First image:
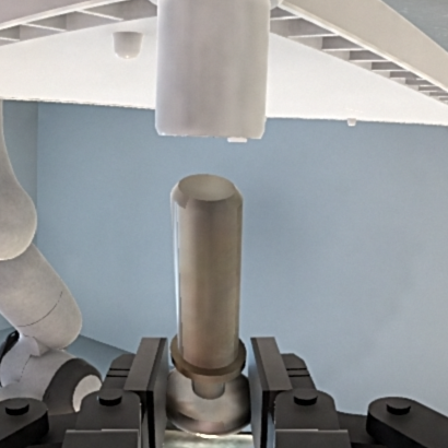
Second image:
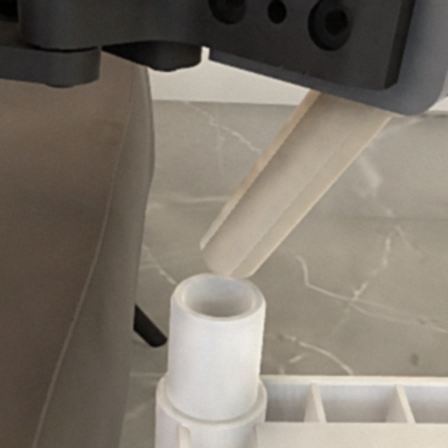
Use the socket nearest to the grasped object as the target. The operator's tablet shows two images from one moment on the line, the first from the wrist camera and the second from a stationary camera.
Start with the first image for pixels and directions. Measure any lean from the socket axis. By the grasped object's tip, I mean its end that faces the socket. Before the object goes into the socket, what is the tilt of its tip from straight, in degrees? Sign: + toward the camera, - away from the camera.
+29°

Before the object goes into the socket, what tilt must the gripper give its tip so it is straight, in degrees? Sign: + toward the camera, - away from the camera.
-29°
